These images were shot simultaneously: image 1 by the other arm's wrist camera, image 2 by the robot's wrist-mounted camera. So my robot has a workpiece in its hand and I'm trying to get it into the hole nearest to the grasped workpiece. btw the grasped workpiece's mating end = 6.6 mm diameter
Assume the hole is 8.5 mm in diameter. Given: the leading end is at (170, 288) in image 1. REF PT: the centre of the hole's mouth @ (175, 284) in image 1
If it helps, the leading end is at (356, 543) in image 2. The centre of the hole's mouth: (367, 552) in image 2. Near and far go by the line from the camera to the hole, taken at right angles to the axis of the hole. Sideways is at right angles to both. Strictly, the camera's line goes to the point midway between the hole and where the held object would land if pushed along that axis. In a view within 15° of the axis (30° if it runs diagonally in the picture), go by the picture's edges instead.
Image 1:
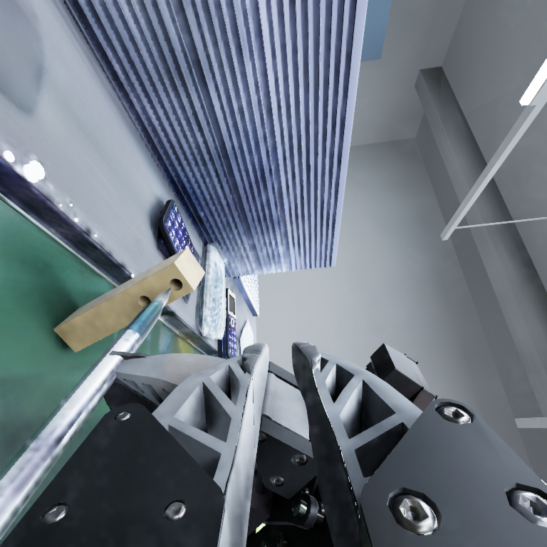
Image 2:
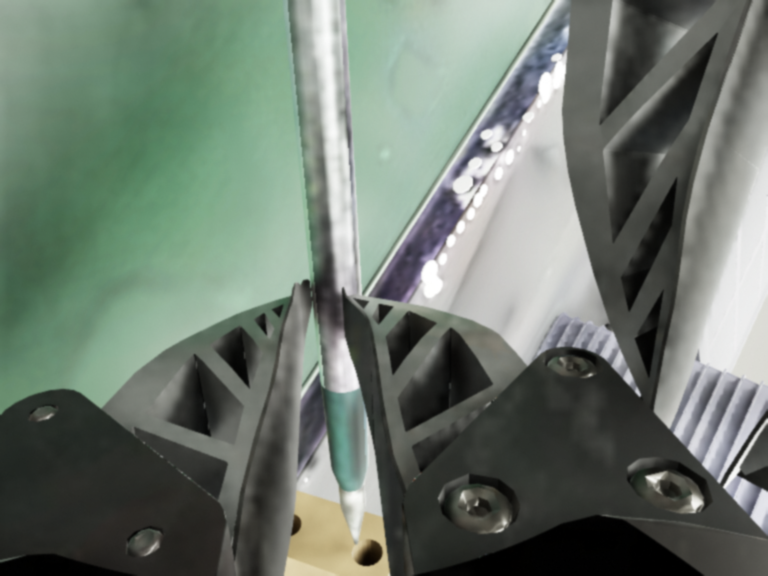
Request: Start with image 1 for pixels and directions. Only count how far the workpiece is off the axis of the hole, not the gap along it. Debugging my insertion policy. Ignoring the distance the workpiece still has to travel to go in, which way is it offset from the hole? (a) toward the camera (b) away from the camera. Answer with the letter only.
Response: b
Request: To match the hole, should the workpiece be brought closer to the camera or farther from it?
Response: Closer
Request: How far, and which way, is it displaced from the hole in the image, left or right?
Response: 1.3 mm left
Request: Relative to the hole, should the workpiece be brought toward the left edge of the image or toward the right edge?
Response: It should be brought toward the right edge.
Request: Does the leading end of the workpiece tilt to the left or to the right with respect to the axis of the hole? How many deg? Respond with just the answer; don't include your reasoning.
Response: right, 1 degree
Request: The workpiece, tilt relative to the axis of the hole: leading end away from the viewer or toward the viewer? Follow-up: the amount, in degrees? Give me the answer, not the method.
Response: toward, 1 degree
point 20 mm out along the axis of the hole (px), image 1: (164, 299)
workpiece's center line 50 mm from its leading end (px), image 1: (134, 333)
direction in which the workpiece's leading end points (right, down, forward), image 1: [0.05, -0.40, 0.92]
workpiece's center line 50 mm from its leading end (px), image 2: (344, 394)
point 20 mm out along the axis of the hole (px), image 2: (364, 499)
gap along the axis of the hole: 2.0 mm
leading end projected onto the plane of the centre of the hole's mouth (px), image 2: (356, 548)
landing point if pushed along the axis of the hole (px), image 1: (171, 286)
